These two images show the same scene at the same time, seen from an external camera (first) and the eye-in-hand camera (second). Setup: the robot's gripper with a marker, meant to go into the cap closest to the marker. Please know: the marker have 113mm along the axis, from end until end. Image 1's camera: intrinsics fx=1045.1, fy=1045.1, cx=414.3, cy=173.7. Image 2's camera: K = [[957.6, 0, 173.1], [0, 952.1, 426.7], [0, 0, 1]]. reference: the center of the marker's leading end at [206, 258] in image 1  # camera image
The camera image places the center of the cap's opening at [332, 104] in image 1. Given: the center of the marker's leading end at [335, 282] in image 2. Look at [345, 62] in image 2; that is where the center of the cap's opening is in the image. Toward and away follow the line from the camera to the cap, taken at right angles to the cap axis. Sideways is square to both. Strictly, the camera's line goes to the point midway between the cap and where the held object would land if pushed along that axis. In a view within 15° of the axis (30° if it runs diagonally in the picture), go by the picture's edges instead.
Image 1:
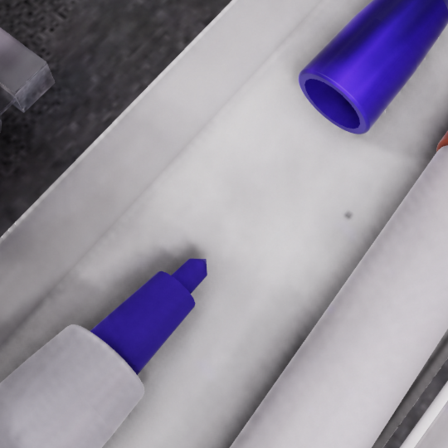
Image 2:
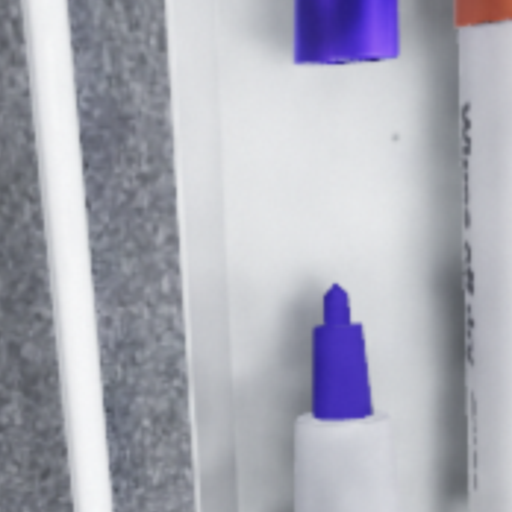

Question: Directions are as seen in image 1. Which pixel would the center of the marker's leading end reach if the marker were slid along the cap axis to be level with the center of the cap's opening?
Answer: [331, 115]

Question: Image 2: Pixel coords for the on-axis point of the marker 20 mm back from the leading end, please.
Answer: [342, 403]

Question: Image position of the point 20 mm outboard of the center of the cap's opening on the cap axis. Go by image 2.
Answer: [346, 200]

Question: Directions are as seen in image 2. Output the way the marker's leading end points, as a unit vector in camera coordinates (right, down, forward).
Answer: [-0.08, -0.98, -0.16]

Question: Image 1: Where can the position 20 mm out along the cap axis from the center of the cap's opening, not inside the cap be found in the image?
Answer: [257, 189]

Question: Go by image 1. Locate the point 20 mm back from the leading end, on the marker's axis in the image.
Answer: [117, 348]

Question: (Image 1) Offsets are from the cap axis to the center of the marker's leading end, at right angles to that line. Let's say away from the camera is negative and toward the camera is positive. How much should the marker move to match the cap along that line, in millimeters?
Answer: +4.3 mm

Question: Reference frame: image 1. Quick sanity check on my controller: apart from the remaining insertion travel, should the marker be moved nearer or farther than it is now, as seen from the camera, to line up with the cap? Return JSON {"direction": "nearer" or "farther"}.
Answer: {"direction": "nearer"}

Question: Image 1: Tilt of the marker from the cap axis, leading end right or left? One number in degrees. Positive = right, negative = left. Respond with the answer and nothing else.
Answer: 3

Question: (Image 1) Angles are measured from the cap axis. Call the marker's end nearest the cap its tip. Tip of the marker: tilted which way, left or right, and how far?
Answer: 3° to the right

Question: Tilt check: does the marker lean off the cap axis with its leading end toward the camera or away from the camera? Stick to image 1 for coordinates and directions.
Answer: Away

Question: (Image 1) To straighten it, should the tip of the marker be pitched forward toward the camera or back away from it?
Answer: The tip should be pitched forward toward the camera.

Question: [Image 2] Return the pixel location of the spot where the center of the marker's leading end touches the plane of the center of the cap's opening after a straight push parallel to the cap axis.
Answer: [333, 64]

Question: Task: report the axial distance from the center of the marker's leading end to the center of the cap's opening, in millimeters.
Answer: 33.2
